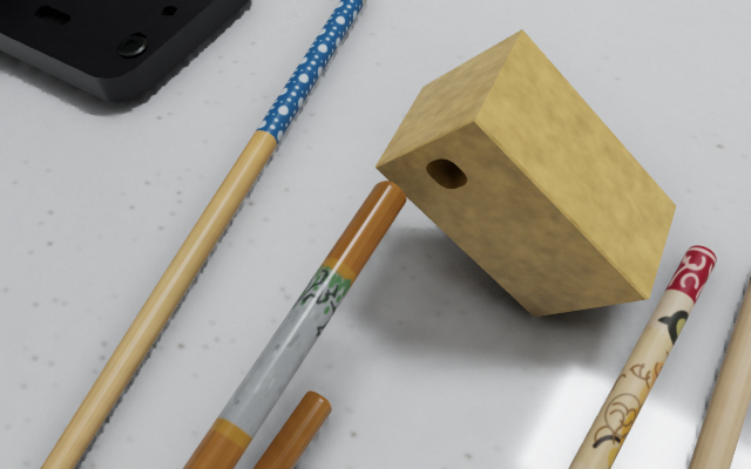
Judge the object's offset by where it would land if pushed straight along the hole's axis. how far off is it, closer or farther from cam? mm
farther, 5 mm

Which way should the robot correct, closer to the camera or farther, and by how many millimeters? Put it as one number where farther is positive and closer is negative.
-5 mm

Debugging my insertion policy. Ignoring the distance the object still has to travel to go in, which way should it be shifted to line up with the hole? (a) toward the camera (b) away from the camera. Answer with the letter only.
a

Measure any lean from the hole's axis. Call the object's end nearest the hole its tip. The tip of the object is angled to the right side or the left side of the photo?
It is angled to the right side.

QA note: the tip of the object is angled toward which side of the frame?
Right

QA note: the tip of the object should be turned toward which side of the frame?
Left

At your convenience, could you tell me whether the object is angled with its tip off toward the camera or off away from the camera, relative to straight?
Toward

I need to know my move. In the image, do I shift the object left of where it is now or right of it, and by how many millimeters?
Right of it, 8 mm
